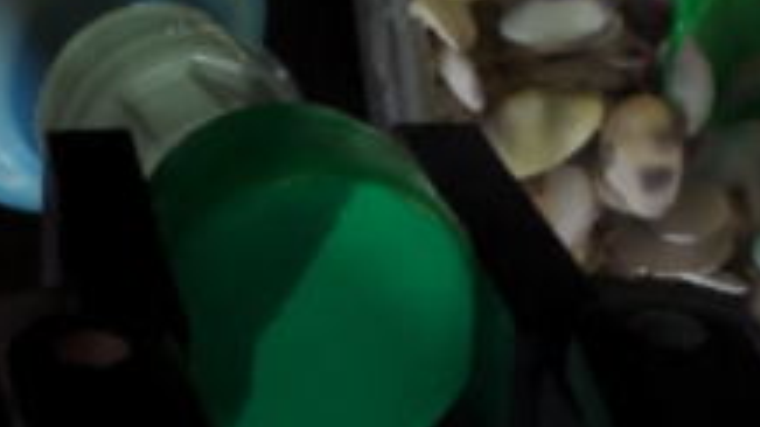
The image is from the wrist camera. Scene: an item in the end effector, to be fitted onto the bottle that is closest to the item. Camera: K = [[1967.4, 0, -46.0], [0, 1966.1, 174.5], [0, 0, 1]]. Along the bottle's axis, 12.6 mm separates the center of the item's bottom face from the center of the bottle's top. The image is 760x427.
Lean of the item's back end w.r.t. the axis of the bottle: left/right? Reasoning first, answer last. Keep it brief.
Leading end at (275, 246)
10 mm back along its center line: (299, 287)
If it were straight, that would be at (315, 292)
The difference has a component of 16.0 px left
At about 12.3 px/mm, that's 16.0 / 12.3 = 1.3 mm
Its back end leans asin(1.3 / 10) = 7° that way, so its leading end points right
=> left
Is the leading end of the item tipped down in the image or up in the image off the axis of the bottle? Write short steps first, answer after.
Leading end at (275, 246)
10 mm back along its center line: (299, 287)
If it were straight, that would be at (315, 292)
The difference has a component of 4.9 px up in the image
At about 11.84 px/mm, that's 4.9 / 11.84 = 0.4 mm
Its back end leans asin(0.4 / 10) = 2° that way, so its leading end points down in the image
=> down
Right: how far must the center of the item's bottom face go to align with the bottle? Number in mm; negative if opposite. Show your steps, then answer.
Leading end at (275, 246), bottle at (233, 214)
Gap along the axis ≈ 12.6 mm
Pushed straight on, it lands at (231, 195)
Its miss has a component of 3.1 px left
Scale that way ≈ 10.85 px/mm
Offset = 3.1 / 10.85 = 0.3 mm
=> 0.3
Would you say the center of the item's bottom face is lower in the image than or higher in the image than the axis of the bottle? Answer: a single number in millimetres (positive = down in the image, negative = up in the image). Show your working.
Leading end at (275, 246), bottle at (233, 214)
Gap along the axis ≈ 12.6 mm
Pushed straight on, it lands at (231, 195)
Its miss has a component of 18.7 px up in the image
Scale that way ≈ 10.54 px/mm
Offset = 18.7 / 10.54 = 1.8 mm
=> -1.8
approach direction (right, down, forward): [-0.16, -0.32, 0.93]
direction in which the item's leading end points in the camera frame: [-0.03, -0.29, 0.96]
